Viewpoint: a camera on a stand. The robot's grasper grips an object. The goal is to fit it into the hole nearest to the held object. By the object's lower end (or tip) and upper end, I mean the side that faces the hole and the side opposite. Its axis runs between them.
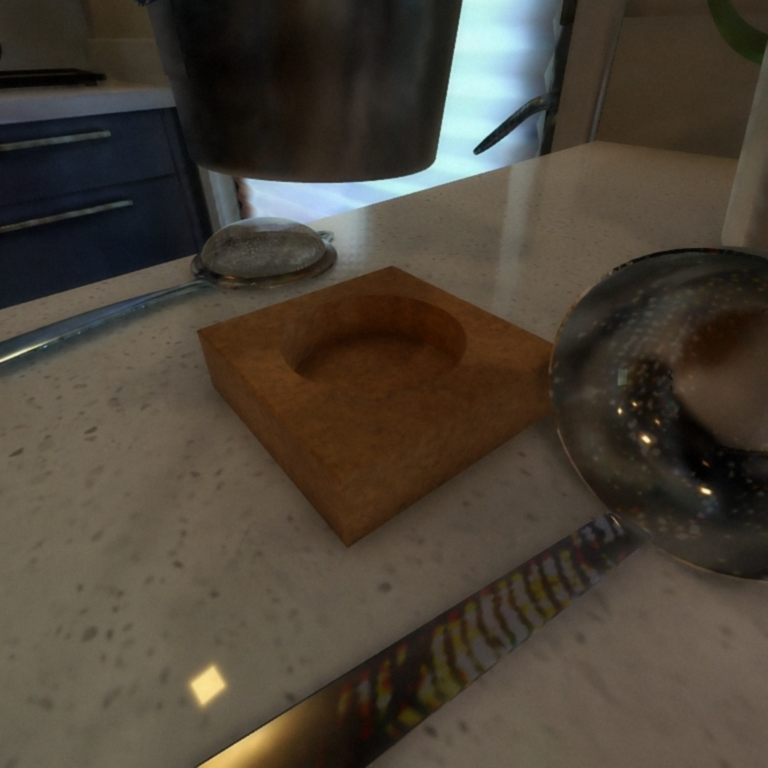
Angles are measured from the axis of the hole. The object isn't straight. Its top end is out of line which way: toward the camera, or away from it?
away
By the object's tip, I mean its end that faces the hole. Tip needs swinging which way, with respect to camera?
Away from the camera.
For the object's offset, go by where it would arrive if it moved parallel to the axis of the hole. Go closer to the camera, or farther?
Farther.
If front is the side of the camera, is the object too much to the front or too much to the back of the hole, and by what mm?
Too much to the front, 14.4 mm.
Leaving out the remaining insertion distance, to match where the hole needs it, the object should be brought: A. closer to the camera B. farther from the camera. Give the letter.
B
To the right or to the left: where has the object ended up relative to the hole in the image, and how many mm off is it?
To the left, 11.7 mm
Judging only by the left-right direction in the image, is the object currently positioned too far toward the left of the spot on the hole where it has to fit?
Yes
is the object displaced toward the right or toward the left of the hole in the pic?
toward the left
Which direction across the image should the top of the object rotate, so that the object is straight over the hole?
Left
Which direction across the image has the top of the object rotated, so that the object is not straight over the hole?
Right
